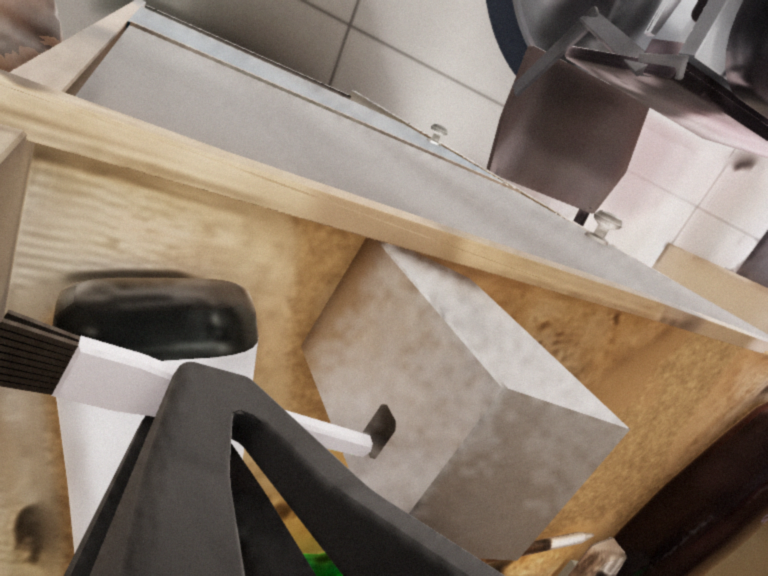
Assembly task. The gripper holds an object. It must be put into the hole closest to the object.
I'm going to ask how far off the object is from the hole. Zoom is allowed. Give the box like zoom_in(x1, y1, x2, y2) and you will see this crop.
zoom_in(270, 350, 430, 510)
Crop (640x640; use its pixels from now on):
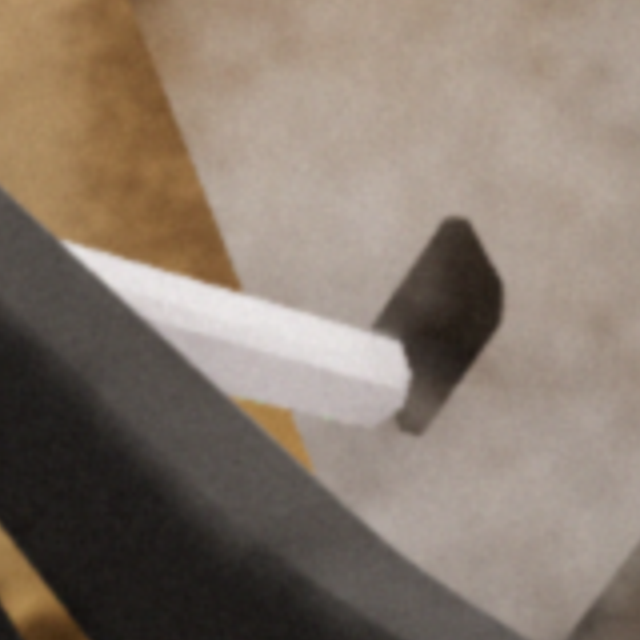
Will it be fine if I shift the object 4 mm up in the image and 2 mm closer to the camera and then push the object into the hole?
Not yet. Swing the object's tail end 3° down in the image, pivoting on its leading end. Turn it 3° counterclockwise, as seen from its tail end. Then make that move, and guide it straight in.
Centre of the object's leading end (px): [397, 388]
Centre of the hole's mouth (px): [434, 324]
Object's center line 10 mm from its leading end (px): [252, 350]
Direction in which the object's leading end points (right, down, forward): [0.77, 0.37, 0.52]
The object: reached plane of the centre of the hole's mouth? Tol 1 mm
Yes
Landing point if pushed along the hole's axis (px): [398, 388]
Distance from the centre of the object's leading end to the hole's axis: 4 mm
